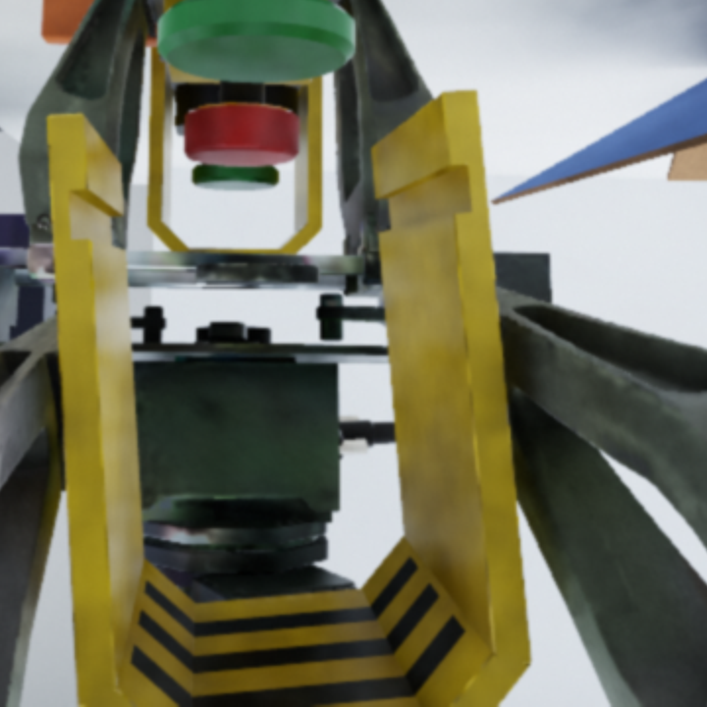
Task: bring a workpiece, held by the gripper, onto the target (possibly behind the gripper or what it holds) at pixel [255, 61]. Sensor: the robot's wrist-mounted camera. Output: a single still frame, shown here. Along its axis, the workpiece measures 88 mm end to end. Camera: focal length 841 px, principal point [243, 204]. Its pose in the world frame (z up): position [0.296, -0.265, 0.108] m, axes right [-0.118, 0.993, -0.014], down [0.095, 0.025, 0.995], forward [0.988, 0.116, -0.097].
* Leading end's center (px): [254, 133]
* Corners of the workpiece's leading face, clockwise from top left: [46, 114], [478, 88], [395, 145], [95, 164]
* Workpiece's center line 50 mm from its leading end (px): [276, 441]
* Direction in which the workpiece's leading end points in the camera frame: [-0.07, -0.99, 0.08]
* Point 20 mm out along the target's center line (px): [254, 183]
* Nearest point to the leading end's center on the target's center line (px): [254, 129]
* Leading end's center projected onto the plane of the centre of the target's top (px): [255, 66]
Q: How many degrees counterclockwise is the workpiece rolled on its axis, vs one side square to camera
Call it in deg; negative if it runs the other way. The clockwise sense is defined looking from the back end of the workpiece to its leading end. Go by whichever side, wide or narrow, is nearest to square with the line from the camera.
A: -4.0
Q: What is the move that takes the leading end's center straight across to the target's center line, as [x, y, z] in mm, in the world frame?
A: [-3.2, -0.3, 0.0]
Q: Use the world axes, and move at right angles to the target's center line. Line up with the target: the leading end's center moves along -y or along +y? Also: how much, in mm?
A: 0 mm
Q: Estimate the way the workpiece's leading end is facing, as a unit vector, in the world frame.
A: [0.00, -0.09, -1.00]
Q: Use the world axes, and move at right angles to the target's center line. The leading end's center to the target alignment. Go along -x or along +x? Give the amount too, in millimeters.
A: -x, 3 mm
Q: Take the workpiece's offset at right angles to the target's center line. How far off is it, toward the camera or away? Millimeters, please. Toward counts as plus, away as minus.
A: -3 mm
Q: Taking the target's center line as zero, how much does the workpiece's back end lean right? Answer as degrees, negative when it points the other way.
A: 4.8
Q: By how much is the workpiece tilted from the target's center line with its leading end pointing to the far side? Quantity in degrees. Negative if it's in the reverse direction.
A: -0.8
